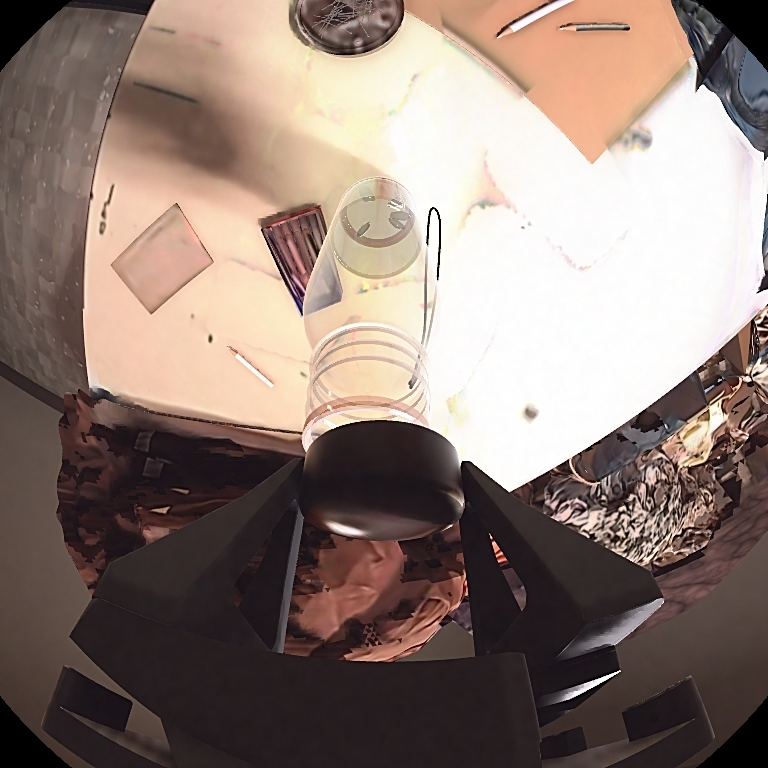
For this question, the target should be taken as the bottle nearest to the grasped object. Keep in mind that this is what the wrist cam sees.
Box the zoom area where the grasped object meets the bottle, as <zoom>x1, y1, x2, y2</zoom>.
<zoom>240, 340, 510, 610</zoom>
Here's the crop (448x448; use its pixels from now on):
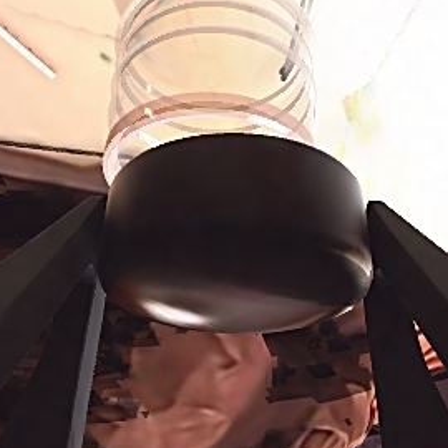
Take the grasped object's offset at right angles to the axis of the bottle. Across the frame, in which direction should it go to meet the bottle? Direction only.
left
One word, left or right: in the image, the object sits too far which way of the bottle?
right
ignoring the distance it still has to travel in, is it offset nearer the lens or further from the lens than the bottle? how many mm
further from the lens, 3 mm
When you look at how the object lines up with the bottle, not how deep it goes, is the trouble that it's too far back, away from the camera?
Yes
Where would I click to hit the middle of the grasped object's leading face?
(236, 207)
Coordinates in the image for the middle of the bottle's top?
(210, 179)
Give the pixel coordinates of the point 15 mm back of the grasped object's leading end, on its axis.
(235, 272)
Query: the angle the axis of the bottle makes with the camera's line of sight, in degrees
57
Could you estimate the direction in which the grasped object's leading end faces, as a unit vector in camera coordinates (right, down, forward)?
[0.01, -0.73, 0.69]
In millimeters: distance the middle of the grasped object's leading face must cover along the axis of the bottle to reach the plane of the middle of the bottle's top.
5 mm
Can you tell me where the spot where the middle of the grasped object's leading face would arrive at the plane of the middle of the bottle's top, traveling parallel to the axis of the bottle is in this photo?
(236, 186)
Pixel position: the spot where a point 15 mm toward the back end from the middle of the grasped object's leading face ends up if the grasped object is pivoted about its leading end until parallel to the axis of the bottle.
(235, 272)
